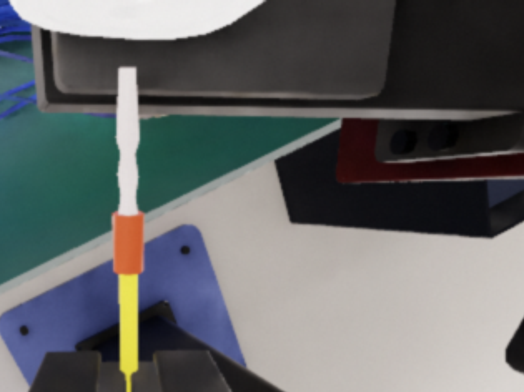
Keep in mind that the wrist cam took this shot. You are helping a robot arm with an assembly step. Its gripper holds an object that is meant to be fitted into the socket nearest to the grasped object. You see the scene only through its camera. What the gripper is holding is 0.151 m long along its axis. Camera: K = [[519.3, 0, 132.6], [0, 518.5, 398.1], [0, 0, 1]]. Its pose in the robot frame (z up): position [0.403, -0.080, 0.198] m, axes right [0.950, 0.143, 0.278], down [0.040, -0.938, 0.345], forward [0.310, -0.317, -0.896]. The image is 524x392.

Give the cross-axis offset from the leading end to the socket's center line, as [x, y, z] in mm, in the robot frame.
[-0.1, 0.0, 0.6]
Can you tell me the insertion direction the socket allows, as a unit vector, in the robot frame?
[-0.16, 0.99, 0.00]
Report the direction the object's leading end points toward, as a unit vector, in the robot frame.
[-0.20, 0.97, 0.17]
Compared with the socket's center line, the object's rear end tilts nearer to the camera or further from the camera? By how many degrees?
Further, 10°
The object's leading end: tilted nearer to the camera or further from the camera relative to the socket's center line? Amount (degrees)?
Nearer, 10°
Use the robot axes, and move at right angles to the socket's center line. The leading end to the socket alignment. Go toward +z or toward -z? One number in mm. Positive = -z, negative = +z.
-1
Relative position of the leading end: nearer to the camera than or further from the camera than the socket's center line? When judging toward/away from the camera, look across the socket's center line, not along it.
Further
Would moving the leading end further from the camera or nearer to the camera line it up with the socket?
Nearer
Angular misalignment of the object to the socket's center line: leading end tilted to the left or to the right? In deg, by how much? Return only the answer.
Right, 1°
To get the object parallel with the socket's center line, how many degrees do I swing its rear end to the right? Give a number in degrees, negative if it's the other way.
1
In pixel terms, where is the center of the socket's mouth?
(127, 16)
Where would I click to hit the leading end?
(127, 67)
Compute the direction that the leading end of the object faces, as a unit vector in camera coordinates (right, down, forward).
[0.00, -0.85, -0.52]
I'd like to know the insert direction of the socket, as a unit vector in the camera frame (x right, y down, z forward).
[-0.01, -0.93, -0.36]
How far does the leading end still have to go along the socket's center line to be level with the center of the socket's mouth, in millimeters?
3 mm
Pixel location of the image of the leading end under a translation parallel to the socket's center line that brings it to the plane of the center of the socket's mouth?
(126, 19)
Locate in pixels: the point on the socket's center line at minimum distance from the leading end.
(127, 66)
